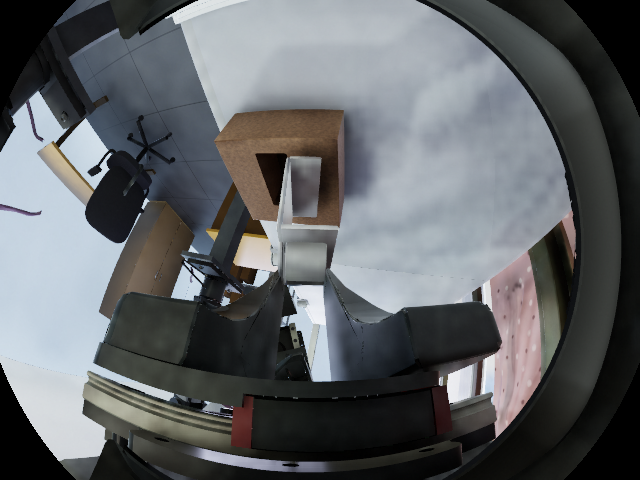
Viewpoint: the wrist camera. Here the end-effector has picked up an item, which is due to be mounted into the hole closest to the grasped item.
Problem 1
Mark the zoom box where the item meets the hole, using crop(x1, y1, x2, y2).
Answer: crop(220, 120, 420, 320)
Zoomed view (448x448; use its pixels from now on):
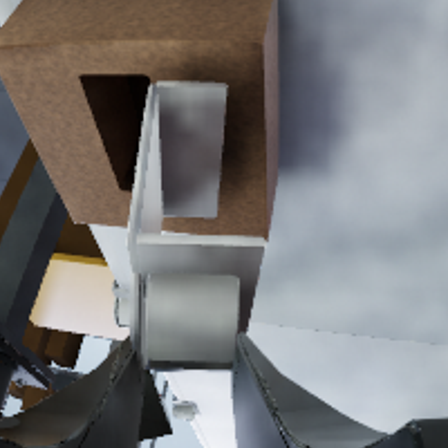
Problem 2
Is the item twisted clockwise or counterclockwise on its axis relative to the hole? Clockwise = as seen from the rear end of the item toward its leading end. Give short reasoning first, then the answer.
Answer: Across its leading end, its midline runs from (152, 153) to (221, 154)
Matched to the hole, that would run from (153, 156) to (221, 151)
So it's rolled about 7° clockwise
Answer: clockwise
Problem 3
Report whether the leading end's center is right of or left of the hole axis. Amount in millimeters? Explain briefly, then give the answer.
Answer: Leading end at (187, 153), hole at (132, 140)
Gap along the axis ≈ 8.3 mm
Pushed straight in, it lands at (192, 136)
Its miss has a component of 55.3 px right
Scale that way ≈ 2.84 px/mm
Offset = 55.3 / 2.84 = 19.5 mm
Answer: 19.5 mm right
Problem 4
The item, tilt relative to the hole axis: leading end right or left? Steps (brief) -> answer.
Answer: Leading end at (187, 153)
50 mm back along its center line: (180, 280)
If it were straight, that would be at (150, 285)
The difference has a component of 26.2 px right
At about 3.56 px/mm, that's 26.2 / 3.56 = 7.4 mm
Its rear end leans asin(7.4 / 50) = 9° that way, so its leading end points left
Answer: left
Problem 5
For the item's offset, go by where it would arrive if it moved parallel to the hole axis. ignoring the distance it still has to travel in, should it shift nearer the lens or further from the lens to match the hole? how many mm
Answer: further from the lens, 12.4 mm
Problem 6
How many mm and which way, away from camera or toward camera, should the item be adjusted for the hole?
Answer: 12.4 mm away from the camera.
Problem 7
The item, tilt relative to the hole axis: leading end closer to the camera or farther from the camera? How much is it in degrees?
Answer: 8° farther
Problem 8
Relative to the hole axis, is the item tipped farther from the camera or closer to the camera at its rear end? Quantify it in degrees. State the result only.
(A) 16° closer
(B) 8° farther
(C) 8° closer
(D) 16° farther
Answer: C
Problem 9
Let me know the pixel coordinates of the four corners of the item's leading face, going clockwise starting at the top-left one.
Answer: (149, 79), (227, 81), (217, 212), (156, 211)
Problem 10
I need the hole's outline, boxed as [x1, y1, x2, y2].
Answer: [77, 74, 177, 195]
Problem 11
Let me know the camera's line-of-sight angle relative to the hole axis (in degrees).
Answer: 51
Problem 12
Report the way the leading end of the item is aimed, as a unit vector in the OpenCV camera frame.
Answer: [-0.01, -0.83, 0.56]
